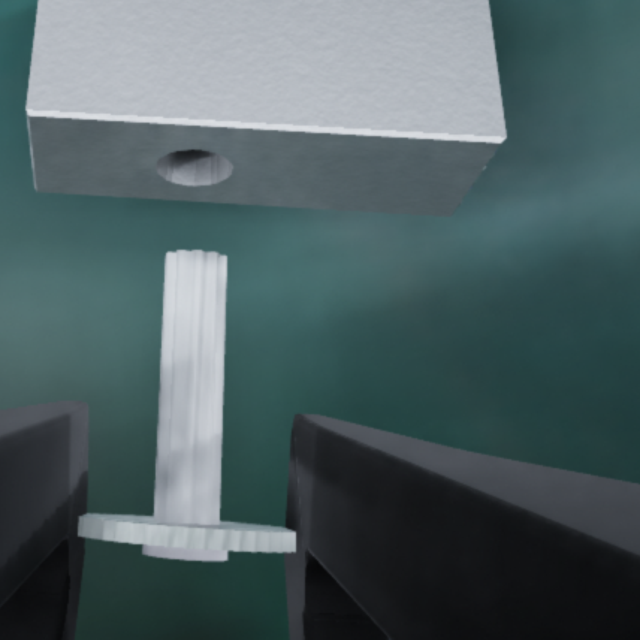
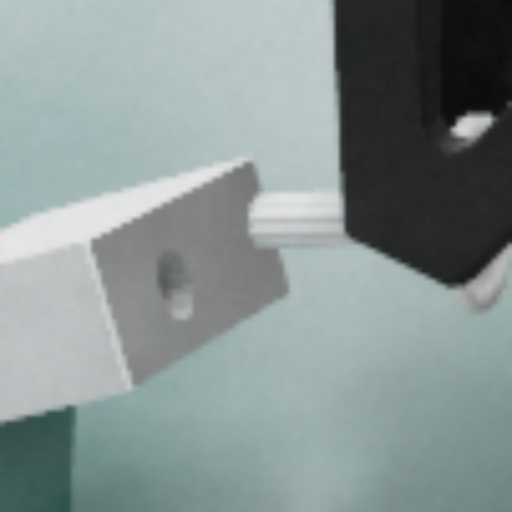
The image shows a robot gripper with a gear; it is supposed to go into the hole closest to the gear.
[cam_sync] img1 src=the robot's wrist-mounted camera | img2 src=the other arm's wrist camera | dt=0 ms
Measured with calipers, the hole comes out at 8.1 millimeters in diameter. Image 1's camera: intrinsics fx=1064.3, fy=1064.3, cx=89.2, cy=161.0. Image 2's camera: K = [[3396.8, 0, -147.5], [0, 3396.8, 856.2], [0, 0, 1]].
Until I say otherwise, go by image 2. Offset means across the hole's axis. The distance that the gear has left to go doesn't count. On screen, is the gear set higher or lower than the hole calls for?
higher
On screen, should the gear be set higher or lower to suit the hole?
lower
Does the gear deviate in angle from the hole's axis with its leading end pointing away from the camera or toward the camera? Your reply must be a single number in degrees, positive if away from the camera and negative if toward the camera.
-2
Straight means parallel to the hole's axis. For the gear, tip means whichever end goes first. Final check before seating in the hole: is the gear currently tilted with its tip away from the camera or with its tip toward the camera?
It is tilted with its tip 2° toward the camera.
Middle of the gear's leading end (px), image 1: (196, 256)
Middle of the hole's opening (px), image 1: (194, 168)
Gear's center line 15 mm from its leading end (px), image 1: (190, 415)
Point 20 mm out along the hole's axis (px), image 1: (189, 350)
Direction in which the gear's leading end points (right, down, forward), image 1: [0.06, -0.96, 0.28]
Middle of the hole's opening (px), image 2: (175, 284)
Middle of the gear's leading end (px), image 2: (259, 221)
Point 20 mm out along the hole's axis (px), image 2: (334, 244)
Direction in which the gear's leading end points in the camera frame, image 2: [-0.87, -0.06, 0.49]
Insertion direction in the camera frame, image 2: [-0.82, 0.13, 0.55]
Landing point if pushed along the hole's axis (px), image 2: (164, 246)
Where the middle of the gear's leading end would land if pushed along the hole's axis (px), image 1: (198, 147)
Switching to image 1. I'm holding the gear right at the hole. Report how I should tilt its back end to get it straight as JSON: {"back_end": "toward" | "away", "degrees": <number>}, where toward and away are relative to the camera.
{"back_end": "toward", "degrees": 12}
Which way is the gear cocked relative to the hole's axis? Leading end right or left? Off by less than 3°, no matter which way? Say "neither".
neither
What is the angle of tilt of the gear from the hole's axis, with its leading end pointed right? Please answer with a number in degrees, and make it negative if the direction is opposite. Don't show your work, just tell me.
1
